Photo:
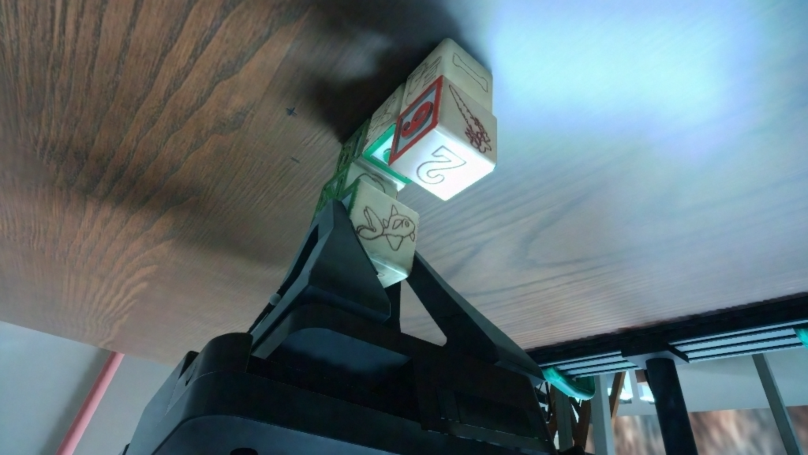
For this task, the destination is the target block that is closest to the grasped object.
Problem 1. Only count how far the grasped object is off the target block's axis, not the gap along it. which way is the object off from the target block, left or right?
left
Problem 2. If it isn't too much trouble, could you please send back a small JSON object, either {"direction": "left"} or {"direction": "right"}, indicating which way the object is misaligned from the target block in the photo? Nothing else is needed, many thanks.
{"direction": "left"}
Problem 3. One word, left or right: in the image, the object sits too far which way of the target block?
left
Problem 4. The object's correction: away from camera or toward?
Away from the camera.
